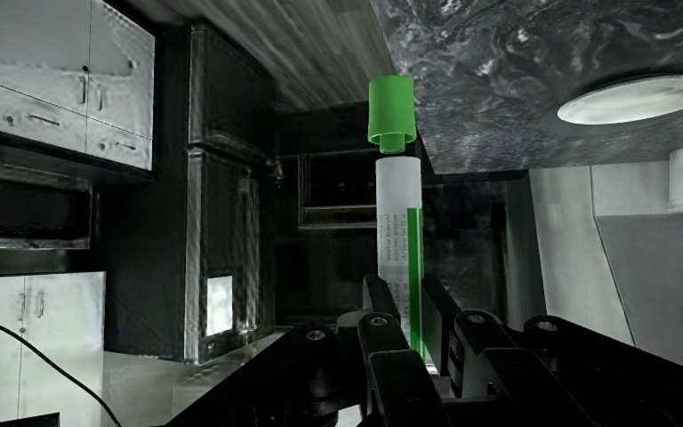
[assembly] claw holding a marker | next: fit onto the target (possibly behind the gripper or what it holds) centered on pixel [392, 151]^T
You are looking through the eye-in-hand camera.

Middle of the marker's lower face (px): (397, 159)
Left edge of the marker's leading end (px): (375, 160)
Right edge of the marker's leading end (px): (420, 158)
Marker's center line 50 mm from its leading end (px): (401, 290)
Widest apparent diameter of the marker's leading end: 44 px
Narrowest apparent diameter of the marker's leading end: 7 px
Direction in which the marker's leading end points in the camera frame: [-0.02, -1.00, 0.03]
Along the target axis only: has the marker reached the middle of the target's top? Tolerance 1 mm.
No
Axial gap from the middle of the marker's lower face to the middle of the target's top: 3.3 mm
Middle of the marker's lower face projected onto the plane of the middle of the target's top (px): (397, 151)
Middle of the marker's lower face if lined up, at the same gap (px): (392, 159)
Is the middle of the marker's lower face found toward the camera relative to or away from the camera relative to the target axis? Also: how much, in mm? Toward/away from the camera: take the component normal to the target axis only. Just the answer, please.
Toward, 0.1 mm
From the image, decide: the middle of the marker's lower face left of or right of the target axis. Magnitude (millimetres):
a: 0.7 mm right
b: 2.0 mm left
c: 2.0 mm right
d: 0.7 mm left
c
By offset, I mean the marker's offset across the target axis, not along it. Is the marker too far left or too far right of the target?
right
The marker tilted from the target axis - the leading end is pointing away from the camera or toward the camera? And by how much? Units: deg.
Toward, 3.6°
